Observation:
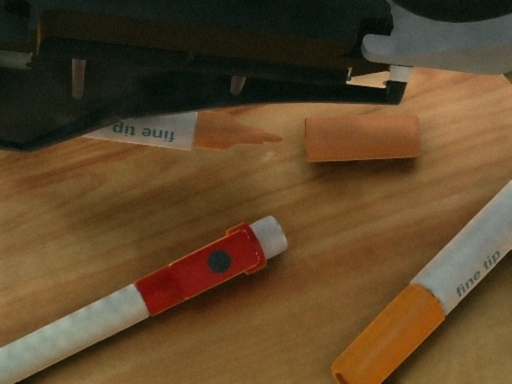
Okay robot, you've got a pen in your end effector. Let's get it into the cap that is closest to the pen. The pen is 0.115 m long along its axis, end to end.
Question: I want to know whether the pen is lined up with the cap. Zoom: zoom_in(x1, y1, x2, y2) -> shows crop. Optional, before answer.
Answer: zoom_in(170, 60, 350, 240)
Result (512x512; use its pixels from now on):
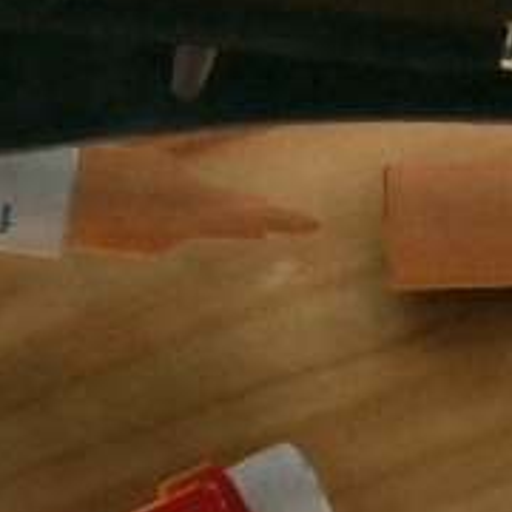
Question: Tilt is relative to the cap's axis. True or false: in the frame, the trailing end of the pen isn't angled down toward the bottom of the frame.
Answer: True
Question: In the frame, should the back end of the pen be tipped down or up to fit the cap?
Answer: down
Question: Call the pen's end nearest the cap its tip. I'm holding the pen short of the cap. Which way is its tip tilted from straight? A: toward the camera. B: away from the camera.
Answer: B
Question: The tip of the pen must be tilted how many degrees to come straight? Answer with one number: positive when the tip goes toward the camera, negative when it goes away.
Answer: +9°
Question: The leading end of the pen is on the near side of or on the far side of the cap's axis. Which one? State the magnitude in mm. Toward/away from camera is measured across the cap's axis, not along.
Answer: Unclear from this view: somewhere between 10.0 mm to the near side and 12.0 mm to the far side. I'd look again from closer, or from another side.
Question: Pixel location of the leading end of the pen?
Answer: (318, 225)
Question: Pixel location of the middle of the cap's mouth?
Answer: (387, 226)
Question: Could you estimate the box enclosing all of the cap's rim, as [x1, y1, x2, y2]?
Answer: [383, 170, 390, 281]
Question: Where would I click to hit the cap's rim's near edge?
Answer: (384, 226)
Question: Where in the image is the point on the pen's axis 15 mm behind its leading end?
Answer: (163, 205)
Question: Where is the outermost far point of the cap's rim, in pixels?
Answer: (390, 226)
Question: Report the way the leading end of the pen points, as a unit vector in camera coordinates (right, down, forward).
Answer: [0.99, 0.12, 0.07]
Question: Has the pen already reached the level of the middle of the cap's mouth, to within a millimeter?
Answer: No
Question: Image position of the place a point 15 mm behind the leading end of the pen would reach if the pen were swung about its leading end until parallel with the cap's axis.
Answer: (163, 231)
